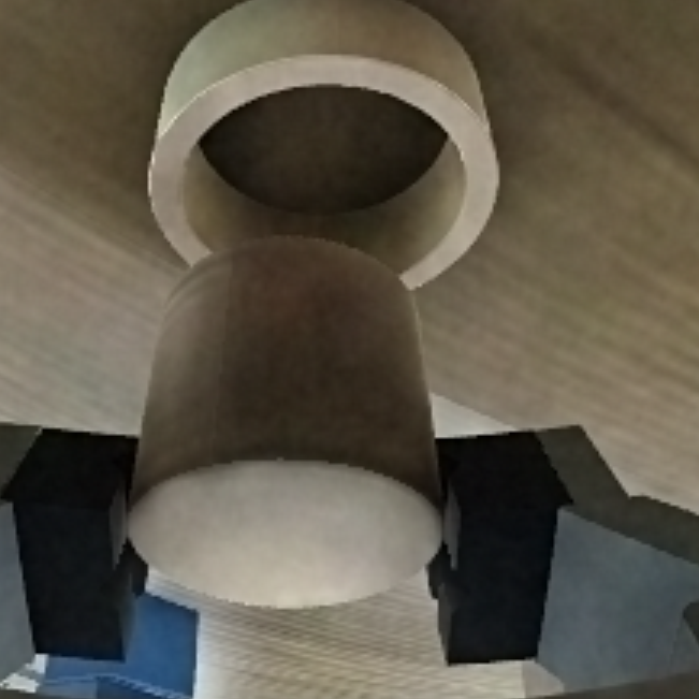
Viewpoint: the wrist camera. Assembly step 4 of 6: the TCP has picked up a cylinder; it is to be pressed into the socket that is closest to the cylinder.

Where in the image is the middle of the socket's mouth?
[324, 199]

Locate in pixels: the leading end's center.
[290, 327]

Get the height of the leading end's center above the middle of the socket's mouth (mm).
10.4

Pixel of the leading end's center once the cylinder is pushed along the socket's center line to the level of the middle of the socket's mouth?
[291, 261]

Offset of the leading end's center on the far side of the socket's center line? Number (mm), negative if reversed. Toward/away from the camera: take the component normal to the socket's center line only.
10.7

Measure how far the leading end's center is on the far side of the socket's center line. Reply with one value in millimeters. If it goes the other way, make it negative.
10.7

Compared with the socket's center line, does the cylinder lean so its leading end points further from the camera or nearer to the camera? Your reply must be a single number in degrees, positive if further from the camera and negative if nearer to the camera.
5.8

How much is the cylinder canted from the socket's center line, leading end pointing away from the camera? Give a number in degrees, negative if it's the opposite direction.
5.8
